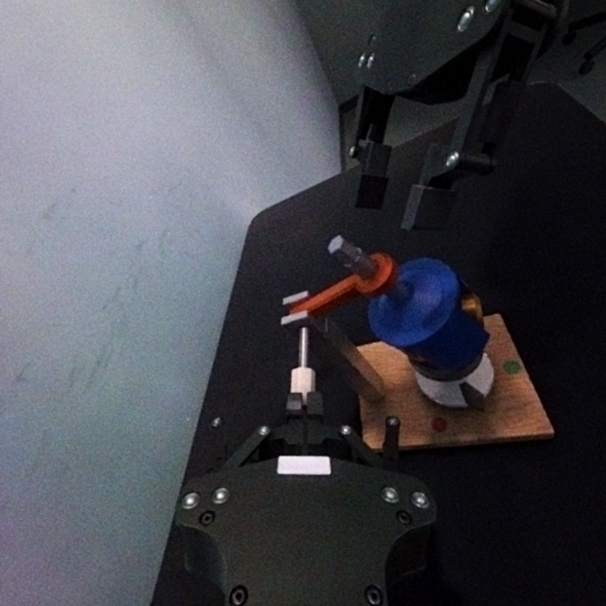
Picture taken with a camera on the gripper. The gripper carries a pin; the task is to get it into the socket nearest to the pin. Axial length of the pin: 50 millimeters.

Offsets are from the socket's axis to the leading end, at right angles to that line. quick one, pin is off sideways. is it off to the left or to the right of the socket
to the right
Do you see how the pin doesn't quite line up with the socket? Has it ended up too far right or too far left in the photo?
It's ended up too far right.
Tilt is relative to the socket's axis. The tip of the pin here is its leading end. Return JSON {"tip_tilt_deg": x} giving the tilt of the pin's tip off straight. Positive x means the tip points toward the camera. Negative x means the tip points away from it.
{"tip_tilt_deg": 8}
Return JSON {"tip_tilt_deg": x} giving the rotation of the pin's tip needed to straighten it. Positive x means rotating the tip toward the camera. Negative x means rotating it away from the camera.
{"tip_tilt_deg": -8}
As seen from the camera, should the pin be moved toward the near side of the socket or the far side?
far
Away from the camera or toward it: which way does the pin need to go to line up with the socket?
away
